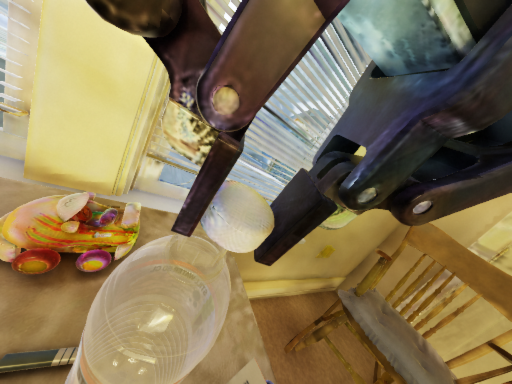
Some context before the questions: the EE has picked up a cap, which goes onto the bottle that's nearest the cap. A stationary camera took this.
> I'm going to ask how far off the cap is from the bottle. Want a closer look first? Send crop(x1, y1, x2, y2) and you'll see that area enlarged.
crop(150, 160, 300, 310)
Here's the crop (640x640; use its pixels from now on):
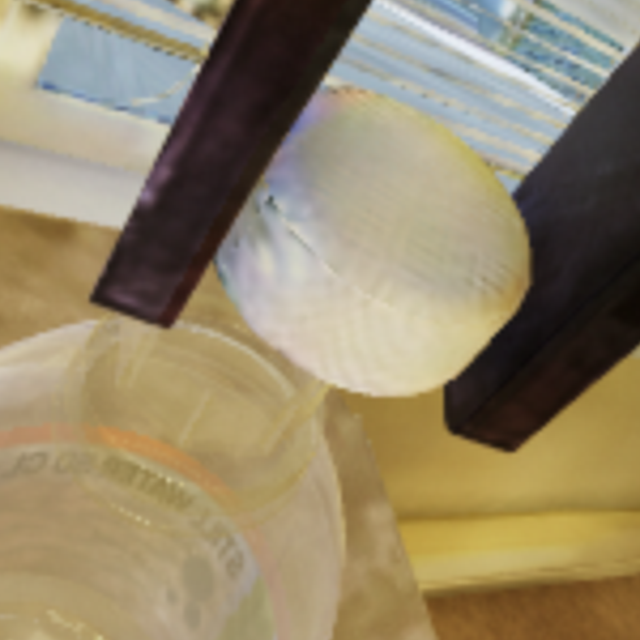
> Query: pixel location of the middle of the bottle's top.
x=246, y=324
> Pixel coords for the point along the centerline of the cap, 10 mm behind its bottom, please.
x=407, y=190
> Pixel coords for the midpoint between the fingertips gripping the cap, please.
x=328, y=303
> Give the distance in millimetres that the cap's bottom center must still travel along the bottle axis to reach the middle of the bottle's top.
17 mm
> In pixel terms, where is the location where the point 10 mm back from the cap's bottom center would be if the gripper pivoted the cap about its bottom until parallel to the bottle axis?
x=406, y=177
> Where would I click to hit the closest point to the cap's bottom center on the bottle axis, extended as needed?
x=317, y=204
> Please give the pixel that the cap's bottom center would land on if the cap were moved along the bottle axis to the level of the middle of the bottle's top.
x=276, y=383
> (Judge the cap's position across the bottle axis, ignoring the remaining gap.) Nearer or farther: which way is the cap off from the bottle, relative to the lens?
Nearer
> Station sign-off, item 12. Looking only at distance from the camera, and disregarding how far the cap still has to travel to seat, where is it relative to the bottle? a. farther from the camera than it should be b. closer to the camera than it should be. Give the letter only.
b
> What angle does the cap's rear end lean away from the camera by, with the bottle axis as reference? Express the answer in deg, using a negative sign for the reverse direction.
-12
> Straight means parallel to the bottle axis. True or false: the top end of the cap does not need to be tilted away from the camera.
False
